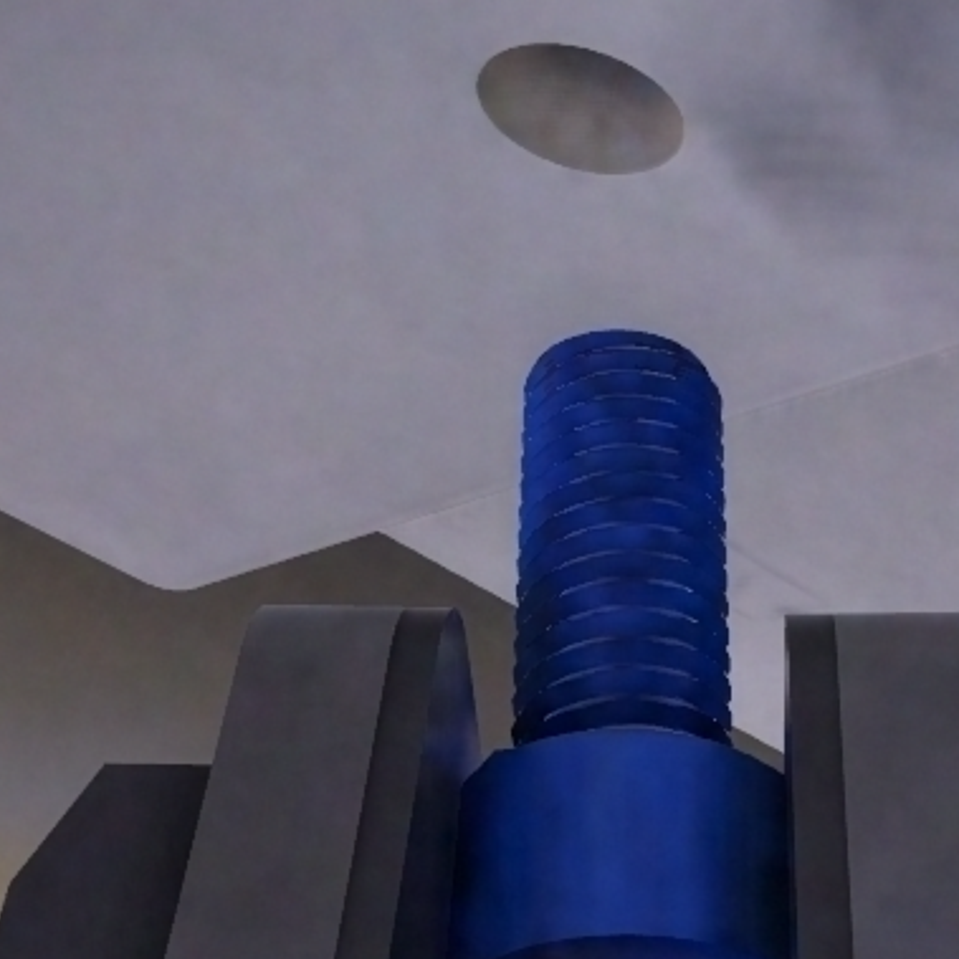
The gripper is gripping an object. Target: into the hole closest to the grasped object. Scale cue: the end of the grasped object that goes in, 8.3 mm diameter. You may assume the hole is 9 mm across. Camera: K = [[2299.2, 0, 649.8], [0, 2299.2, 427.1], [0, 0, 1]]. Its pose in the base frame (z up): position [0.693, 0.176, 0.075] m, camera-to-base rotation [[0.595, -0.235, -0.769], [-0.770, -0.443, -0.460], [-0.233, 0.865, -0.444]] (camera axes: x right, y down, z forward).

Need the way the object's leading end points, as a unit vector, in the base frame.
[-0.31, 0.06, -0.95]
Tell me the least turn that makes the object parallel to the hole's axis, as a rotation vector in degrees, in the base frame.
[-4, -18, 0]
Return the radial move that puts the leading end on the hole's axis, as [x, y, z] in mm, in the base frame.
[0.7, 6.1, 0.0]
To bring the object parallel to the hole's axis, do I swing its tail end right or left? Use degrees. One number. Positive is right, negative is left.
-12
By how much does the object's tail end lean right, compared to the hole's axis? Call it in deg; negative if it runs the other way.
+12
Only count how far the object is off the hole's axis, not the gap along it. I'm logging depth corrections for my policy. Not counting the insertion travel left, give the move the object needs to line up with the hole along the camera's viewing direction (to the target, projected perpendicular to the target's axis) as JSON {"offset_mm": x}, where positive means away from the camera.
{"offset_mm": -3.5}
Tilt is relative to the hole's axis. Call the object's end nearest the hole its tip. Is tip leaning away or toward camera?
away
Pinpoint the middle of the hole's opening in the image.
(579, 113)
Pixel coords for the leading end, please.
(622, 391)
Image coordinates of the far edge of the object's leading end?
(608, 453)
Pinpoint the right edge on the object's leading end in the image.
(719, 404)
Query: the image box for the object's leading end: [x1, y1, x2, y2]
[523, 326, 721, 452]
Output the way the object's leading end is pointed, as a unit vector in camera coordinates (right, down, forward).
[-0.01, -0.78, 0.63]
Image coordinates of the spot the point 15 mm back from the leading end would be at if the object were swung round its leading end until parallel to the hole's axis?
(532, 718)
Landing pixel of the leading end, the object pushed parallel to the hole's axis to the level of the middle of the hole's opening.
(679, 189)
